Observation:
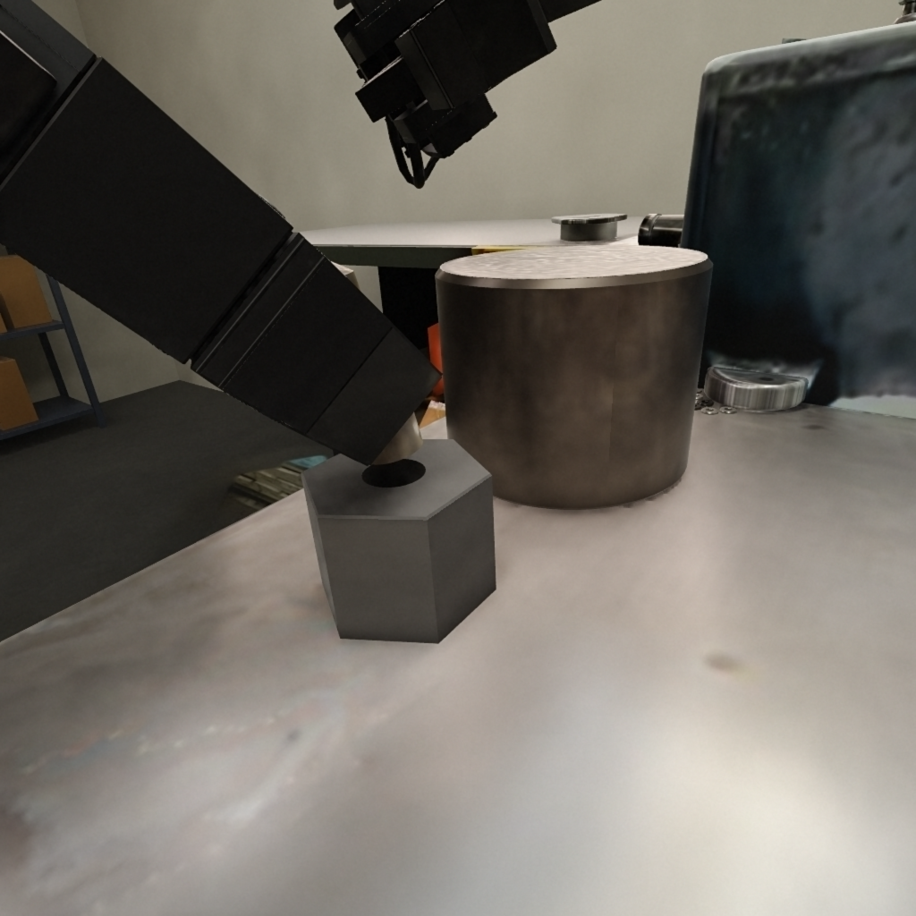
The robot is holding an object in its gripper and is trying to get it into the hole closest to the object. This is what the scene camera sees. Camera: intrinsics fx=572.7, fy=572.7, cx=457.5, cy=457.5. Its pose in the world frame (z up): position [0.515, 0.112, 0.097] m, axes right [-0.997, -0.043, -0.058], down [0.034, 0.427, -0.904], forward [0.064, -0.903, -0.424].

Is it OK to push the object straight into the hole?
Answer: No. Swing the object's back end 10.8° right, pivoting on its bottom. Then push it straight in.
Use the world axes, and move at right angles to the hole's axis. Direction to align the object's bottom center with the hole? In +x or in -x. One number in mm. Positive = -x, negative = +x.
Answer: 0
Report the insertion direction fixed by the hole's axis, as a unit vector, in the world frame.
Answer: [0.00, 0.00, -1.00]
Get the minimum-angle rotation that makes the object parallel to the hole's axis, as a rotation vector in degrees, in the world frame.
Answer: [2, -11, 0]
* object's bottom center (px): [393, 449]
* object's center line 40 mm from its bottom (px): [338, 283]
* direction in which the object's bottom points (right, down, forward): [0.24, 0.87, 0.43]
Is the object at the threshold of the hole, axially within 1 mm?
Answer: no
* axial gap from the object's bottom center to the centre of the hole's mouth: 6 mm
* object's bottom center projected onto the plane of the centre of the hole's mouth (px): [395, 471]
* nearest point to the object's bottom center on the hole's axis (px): [391, 449]
